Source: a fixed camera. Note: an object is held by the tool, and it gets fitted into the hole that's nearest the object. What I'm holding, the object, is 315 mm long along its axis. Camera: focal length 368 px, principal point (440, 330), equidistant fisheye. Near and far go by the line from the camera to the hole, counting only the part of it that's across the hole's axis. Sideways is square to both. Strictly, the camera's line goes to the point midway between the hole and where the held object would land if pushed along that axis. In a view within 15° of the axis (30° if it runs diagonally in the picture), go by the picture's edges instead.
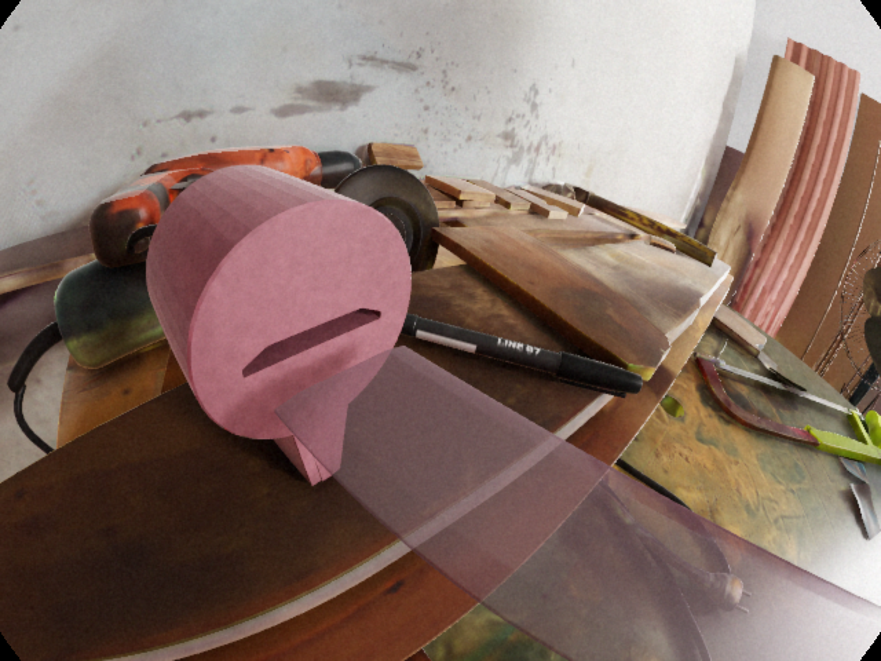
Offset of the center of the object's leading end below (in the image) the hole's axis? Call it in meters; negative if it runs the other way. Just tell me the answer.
0.0022

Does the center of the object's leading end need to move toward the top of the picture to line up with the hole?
Yes

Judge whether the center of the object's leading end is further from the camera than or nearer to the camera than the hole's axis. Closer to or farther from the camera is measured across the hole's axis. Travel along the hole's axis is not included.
Further

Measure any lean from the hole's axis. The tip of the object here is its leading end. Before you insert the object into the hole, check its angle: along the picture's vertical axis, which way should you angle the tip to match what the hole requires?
Up

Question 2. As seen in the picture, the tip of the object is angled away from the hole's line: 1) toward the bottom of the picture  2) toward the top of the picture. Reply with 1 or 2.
1

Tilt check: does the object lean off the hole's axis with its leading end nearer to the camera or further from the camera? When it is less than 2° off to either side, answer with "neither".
Further

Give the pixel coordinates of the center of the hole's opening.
(317, 335)

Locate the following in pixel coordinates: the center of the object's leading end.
(345, 373)

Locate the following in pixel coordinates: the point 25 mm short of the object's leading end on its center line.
(433, 440)

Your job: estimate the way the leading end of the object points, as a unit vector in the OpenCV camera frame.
[-0.75, -0.40, 0.53]

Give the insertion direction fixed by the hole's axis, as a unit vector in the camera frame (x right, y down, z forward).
[-0.75, -0.47, 0.46]

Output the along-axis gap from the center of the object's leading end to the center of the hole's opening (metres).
0.0108

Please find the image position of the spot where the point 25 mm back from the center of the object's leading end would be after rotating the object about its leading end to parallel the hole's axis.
(433, 447)

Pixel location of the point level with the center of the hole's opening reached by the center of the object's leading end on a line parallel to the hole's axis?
(317, 347)
